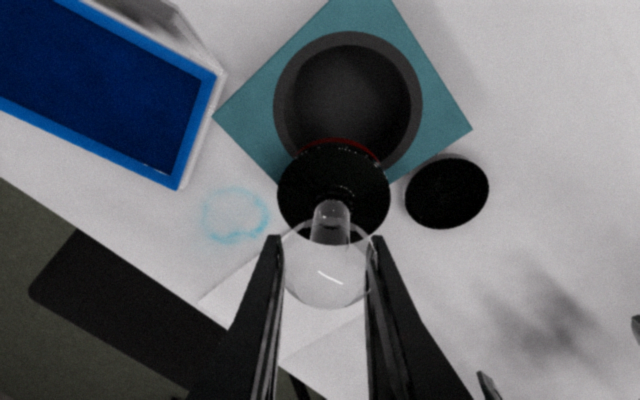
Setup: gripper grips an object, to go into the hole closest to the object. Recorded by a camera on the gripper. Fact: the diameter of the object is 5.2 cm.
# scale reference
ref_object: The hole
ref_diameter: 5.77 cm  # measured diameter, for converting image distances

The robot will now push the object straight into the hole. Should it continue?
Not yet. Shift the object 0.46 cm right and 3.41 cm closer to the camera. Then guide it straight in.

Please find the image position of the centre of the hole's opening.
(346, 114)

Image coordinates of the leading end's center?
(334, 184)

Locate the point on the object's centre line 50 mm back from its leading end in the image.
(329, 247)

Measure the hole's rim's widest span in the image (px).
129 px

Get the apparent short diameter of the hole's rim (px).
125 px

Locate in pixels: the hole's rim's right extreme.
(410, 115)

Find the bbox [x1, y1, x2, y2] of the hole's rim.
[283, 45, 410, 172]

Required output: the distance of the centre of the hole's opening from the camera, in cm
15.4 cm

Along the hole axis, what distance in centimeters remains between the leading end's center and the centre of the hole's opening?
Hard to tell when looking along the axis: about 0.00 to 0.70 cm. A side view would help.

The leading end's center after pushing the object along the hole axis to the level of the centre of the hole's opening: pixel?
(334, 181)

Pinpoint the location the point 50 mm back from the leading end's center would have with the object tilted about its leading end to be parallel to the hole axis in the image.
(330, 246)

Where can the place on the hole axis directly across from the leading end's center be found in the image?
(346, 116)
